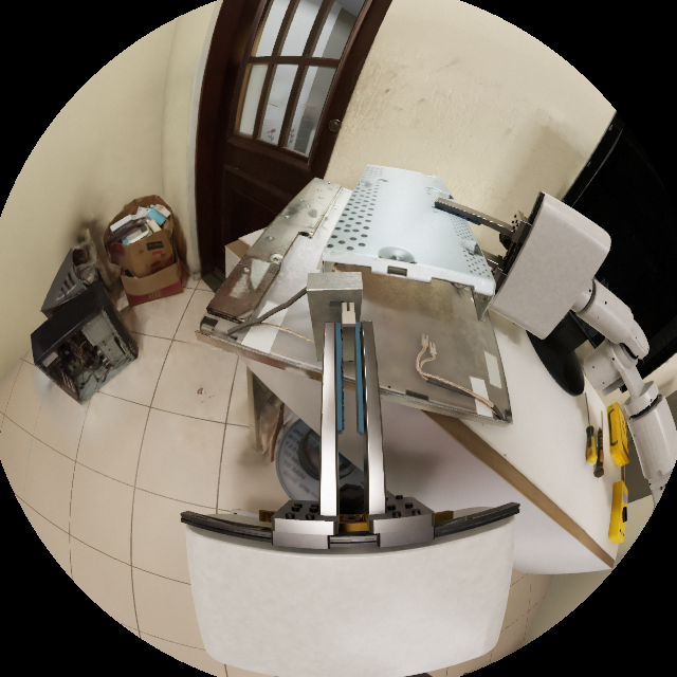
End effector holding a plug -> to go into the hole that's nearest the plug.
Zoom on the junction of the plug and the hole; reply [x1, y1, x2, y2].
[290, 250, 400, 360]
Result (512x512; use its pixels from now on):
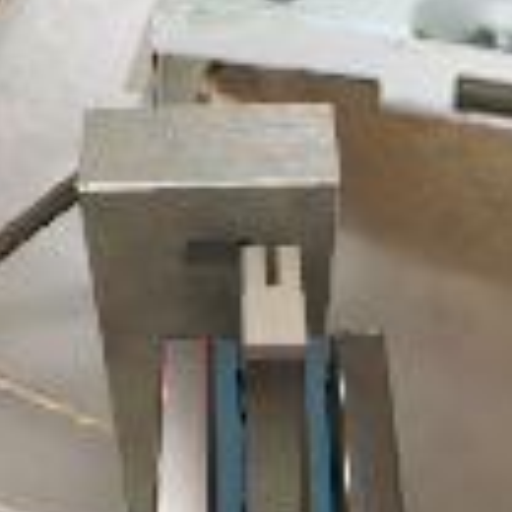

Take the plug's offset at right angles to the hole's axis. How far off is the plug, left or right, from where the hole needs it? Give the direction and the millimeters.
5.9 mm right

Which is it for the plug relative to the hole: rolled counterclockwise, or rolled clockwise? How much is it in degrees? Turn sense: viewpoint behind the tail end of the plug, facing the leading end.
Unclear from this view: probably between 20° clockwise and 9° counterclockwise. I'd look again from closer, or from another side.

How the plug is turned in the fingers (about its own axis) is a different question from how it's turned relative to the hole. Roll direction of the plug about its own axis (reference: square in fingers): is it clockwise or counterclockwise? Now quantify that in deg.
Hard to tell from this view: probably between 24° clockwise and 5° counterclockwise. A closer look or another angle would help.

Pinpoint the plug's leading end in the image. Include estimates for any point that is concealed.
[270, 253]

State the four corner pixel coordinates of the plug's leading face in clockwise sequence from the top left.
[242, 245], [298, 244], [297, 261], [243, 262]

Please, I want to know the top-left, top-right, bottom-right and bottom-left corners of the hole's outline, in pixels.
[183, 240], [251, 238], [251, 263], [184, 265]

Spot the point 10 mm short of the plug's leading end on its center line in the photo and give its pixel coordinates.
[274, 327]

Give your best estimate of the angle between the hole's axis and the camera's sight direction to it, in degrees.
47°

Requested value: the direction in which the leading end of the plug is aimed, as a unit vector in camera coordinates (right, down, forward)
[-0.02, -0.87, 0.49]

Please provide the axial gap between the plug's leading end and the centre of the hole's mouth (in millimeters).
0.7 mm

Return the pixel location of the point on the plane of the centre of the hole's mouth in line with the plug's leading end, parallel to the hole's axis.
[270, 249]
